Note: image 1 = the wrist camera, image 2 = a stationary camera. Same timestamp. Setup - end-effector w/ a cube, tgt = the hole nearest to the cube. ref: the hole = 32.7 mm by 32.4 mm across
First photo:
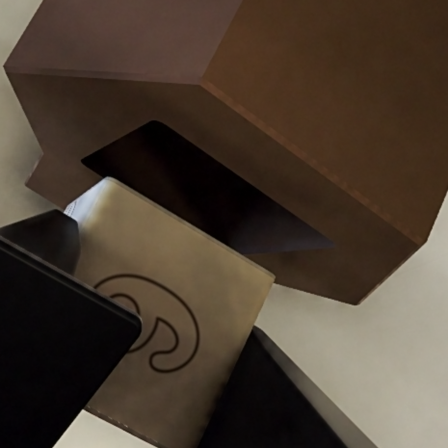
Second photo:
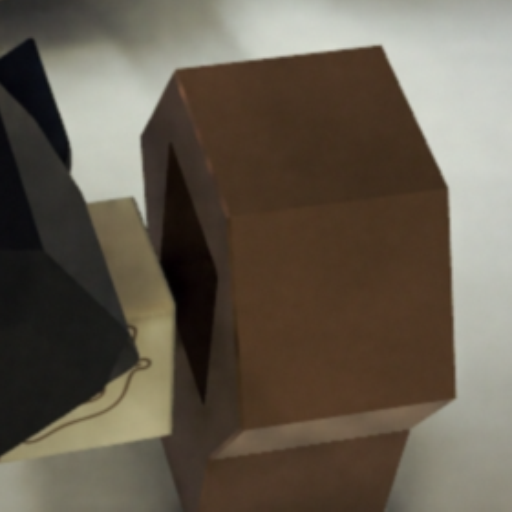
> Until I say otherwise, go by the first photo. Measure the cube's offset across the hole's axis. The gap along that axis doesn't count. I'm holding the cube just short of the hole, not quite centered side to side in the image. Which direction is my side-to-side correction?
Rightward.

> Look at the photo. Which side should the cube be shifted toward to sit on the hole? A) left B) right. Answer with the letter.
B

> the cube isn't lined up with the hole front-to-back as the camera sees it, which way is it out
back, away from the camera
